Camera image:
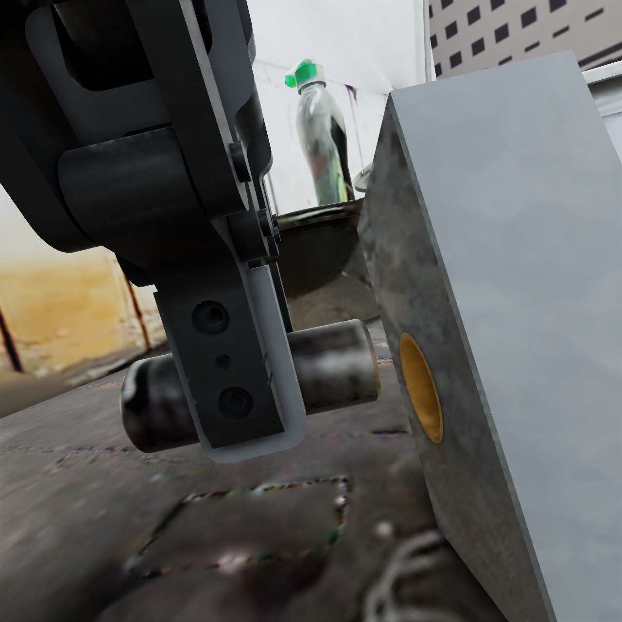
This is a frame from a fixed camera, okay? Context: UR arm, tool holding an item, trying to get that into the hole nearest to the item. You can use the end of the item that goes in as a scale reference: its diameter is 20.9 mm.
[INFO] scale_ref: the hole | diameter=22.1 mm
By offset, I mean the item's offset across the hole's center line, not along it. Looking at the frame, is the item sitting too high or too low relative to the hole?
Too high
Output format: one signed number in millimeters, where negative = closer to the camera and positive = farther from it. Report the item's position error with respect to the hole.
8.1
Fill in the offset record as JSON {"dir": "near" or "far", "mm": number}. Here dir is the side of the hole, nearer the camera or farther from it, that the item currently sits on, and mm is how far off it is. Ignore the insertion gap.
{"dir": "far", "mm": 8.1}
